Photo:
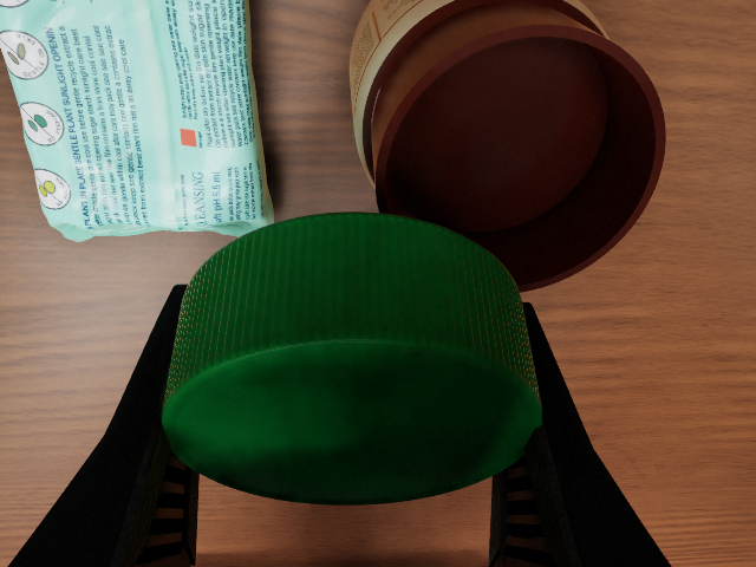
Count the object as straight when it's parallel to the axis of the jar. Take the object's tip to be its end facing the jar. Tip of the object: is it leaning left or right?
Right.
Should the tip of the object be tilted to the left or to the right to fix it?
The tip should be tilted to the left.
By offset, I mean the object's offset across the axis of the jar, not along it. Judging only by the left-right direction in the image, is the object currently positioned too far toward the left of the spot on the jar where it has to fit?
Yes
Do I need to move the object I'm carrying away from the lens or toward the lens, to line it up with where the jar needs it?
I need to move it toward the lens.
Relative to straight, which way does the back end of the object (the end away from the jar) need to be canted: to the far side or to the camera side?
Camera side
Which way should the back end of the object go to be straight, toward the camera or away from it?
Toward the camera, by 14.3°.
